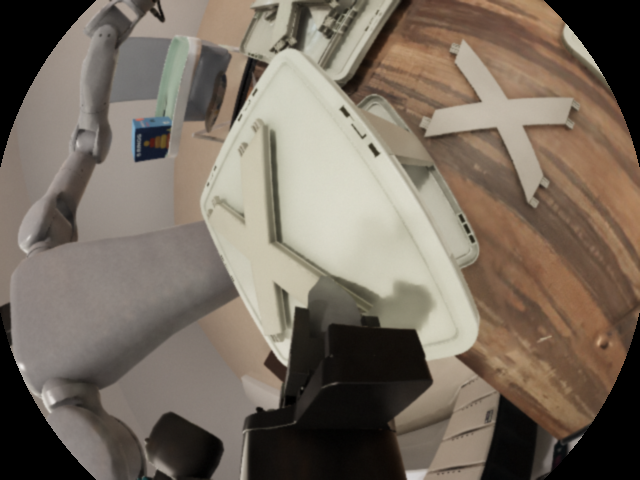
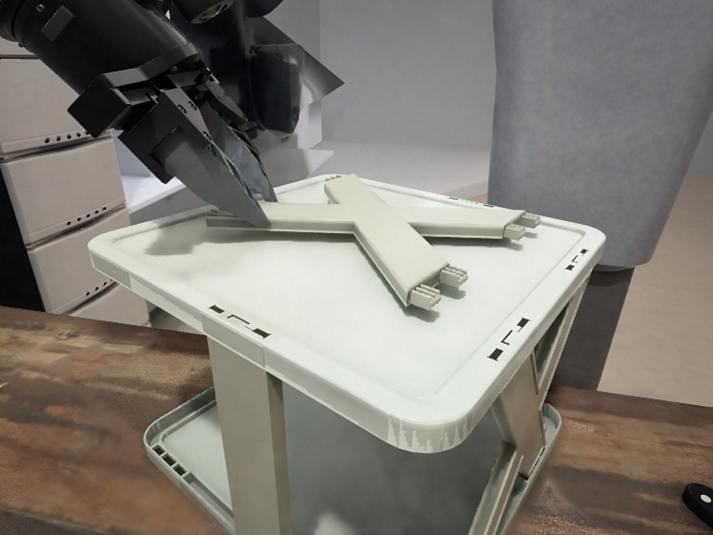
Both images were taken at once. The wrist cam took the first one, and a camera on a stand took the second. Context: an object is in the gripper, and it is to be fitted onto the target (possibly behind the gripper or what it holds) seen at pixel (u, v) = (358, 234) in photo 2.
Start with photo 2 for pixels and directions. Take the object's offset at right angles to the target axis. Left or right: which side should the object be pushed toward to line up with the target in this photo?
left

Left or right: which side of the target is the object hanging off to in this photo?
right

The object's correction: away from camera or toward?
Toward the camera.

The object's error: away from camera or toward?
Away from the camera.
